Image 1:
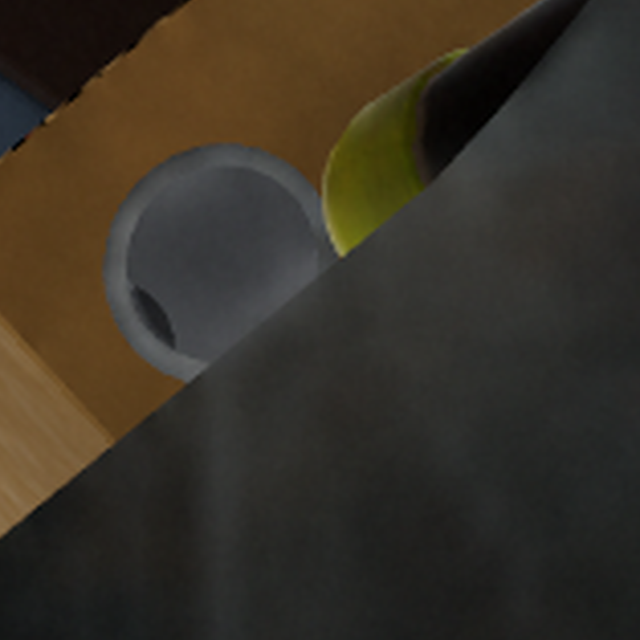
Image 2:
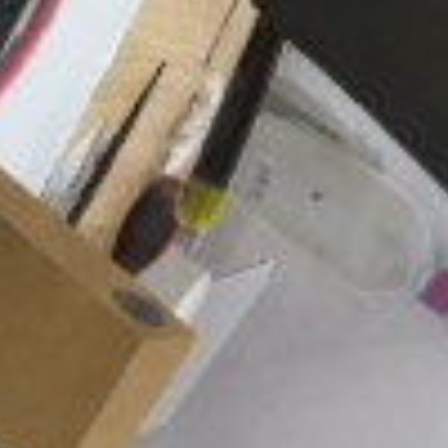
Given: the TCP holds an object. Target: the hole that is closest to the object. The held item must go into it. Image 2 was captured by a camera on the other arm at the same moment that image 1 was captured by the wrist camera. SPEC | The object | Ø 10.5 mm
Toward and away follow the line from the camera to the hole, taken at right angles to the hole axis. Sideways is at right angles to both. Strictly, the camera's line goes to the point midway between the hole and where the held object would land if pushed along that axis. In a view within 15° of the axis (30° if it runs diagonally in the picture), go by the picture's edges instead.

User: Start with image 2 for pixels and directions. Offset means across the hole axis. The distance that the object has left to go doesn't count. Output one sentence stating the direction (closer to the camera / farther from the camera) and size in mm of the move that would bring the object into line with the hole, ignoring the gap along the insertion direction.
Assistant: Move it 3.5 mm closer to the camera.
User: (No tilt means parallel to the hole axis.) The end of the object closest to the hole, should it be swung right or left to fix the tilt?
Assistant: It should be swung left.
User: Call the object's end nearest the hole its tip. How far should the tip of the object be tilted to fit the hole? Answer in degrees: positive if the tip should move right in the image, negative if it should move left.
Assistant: -7°
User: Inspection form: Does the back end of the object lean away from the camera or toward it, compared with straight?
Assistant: The back end leans 6° away from the camera.
